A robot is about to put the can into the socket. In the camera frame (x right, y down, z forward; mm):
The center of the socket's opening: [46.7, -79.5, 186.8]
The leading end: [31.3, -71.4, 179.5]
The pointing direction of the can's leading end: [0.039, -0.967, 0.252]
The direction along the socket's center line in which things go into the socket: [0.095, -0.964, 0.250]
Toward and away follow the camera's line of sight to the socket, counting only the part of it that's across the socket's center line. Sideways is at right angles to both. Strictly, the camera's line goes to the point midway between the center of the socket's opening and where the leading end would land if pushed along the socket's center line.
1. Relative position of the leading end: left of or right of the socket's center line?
left

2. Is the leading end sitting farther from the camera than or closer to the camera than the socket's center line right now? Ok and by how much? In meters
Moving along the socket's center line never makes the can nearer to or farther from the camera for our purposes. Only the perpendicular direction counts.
closer, 0.0074 m

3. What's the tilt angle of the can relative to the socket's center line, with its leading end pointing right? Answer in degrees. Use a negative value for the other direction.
-3
